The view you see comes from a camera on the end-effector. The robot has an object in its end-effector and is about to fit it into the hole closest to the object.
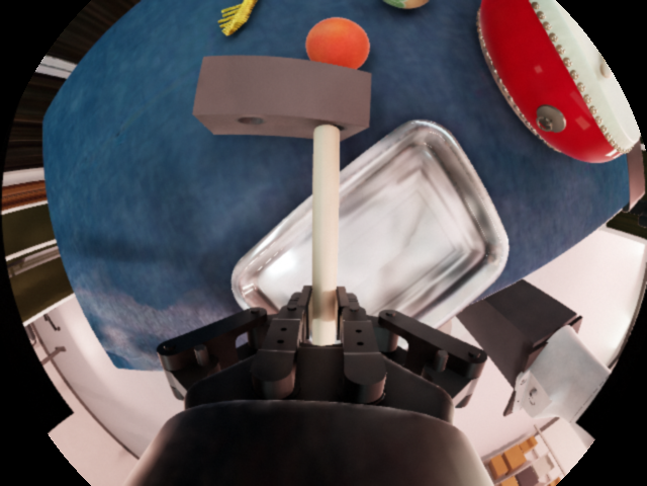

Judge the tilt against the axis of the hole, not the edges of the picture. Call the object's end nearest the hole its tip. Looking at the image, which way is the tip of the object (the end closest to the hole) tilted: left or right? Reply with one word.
left
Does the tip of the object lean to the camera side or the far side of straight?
It leans to the far side, by 5°.
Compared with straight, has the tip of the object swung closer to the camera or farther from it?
farther
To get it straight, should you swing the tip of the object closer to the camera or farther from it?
closer
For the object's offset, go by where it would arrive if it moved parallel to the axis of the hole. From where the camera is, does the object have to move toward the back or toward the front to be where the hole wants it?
back
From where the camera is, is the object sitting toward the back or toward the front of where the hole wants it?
front
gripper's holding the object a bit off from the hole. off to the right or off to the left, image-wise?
to the left
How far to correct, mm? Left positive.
-3.5 mm
